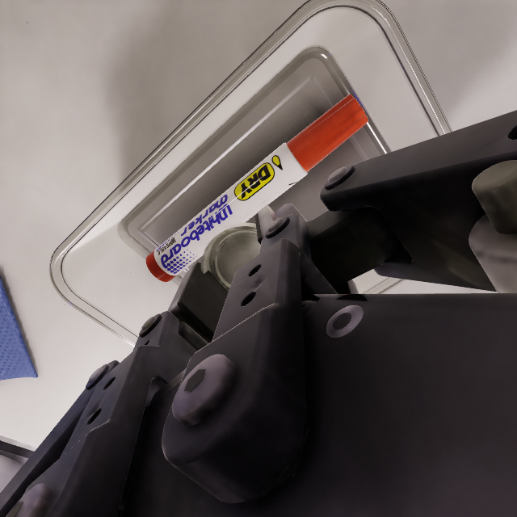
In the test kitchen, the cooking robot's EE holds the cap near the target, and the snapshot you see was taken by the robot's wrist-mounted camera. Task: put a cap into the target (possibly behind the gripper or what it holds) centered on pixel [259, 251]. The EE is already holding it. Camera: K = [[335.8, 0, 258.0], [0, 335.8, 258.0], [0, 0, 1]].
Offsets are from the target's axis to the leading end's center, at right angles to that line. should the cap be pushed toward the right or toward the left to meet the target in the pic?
toward the right

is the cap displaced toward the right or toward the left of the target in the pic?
toward the left

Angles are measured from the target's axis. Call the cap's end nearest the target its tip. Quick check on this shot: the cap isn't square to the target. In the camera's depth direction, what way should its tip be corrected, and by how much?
Toward the camera, 16°

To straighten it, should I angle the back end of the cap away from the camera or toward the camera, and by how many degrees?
Away from the camera, 16 degrees

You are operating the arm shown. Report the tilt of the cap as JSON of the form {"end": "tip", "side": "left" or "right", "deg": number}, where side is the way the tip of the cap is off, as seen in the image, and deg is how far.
{"end": "tip", "side": "right", "deg": 3}

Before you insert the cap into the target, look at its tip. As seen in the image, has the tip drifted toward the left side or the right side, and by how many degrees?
The right side, 3 degrees
